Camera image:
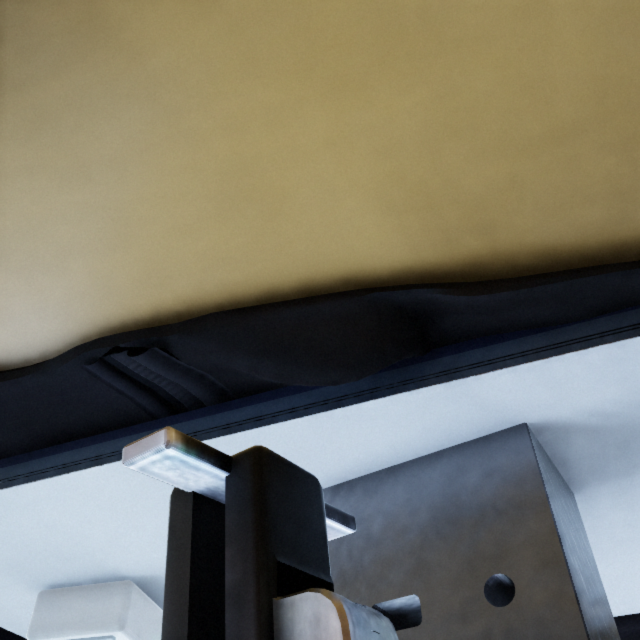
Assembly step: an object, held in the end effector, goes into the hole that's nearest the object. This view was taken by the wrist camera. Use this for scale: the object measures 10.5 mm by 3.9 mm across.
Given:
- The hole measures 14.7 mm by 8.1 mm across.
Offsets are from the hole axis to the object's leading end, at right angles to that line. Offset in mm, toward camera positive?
4.1 mm
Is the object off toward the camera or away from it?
toward
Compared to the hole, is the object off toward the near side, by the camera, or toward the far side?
Toward the near side, 4.1 mm.
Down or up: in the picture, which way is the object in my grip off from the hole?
up
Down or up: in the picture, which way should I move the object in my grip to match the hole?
down
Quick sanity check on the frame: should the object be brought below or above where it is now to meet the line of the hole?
Below
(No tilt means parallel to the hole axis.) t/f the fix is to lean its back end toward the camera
false
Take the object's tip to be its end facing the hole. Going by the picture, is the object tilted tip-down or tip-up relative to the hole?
tip-up
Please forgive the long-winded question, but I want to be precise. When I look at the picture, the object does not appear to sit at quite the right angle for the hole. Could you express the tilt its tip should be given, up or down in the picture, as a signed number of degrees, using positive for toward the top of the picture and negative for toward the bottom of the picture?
-7°
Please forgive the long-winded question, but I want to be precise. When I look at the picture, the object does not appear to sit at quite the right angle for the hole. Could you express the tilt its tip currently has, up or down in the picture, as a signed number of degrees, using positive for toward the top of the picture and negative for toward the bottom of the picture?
+7°
